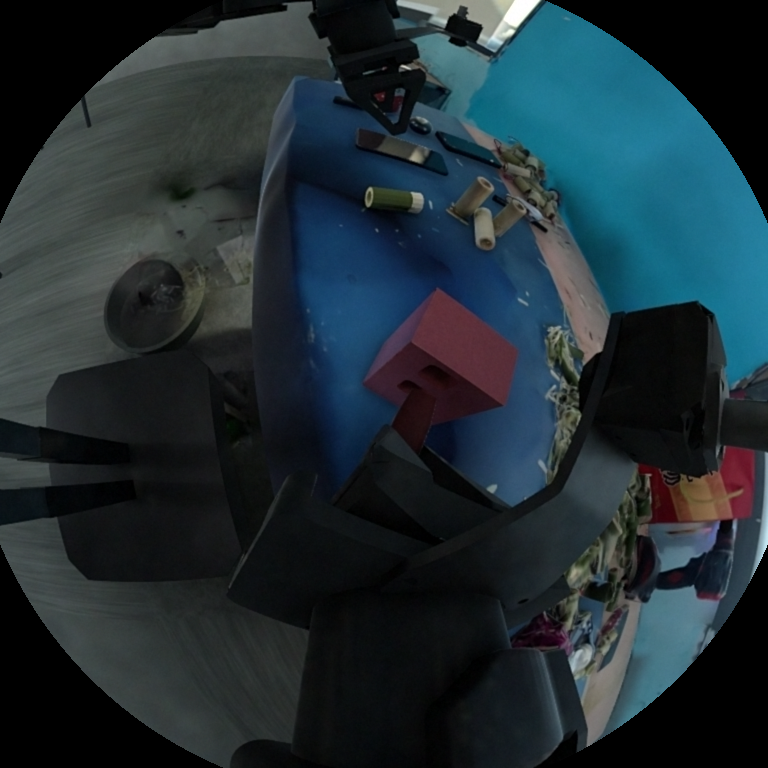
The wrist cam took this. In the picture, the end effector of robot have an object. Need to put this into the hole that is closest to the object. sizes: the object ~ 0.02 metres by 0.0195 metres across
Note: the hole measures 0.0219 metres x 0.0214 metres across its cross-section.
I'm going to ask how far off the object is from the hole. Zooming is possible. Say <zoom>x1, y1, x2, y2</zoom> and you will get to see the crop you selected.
<zoom>370, 330, 480, 440</zoom>
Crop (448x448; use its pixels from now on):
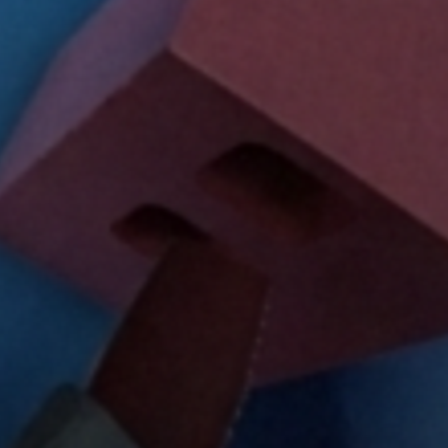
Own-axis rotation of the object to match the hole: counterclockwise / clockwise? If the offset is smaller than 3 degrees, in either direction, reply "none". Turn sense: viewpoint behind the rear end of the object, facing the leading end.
clockwise
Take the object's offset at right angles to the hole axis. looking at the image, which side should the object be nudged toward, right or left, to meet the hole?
right
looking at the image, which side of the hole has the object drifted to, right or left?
left
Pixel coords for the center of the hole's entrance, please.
(276, 196)
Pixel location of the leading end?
(212, 273)
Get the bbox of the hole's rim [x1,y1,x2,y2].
[183, 134, 373, 249]
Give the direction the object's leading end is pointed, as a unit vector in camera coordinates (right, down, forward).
[0.40, -0.83, 0.38]
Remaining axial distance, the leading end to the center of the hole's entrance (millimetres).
14.8 mm
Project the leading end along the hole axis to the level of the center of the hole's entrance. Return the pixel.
(248, 189)
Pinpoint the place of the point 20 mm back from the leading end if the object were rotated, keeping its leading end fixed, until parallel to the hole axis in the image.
(158, 395)
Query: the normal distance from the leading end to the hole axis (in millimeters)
4.5 mm
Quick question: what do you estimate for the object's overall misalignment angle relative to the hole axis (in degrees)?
1 degree
